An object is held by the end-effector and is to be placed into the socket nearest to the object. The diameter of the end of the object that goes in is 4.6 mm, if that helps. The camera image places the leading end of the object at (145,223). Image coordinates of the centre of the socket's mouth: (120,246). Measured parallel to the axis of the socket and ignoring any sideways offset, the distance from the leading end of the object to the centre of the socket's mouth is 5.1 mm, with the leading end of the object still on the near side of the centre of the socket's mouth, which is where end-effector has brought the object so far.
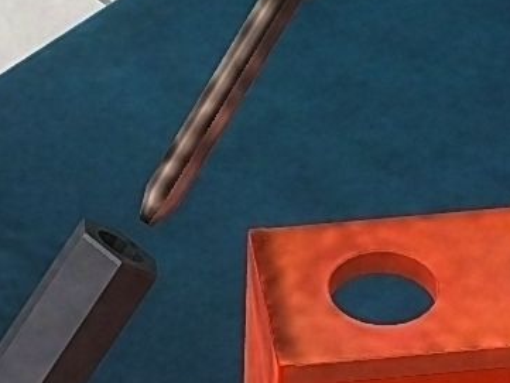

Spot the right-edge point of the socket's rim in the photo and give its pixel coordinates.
(143,261)
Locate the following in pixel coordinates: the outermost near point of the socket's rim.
(116,252)
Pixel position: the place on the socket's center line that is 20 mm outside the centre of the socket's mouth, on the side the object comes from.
(208,116)
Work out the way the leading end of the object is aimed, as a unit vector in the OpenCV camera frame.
[-0.51, 0.85, 0.10]
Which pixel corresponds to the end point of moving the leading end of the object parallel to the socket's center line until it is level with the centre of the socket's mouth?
(123,256)
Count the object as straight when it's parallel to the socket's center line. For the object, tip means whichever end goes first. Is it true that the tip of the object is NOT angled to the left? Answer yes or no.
yes
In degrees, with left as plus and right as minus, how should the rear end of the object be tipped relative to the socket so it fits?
-3°
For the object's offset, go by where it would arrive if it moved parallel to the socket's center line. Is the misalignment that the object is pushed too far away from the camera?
No
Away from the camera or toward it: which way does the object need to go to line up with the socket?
away
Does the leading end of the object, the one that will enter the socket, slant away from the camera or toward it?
toward
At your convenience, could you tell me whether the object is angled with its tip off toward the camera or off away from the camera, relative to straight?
Toward
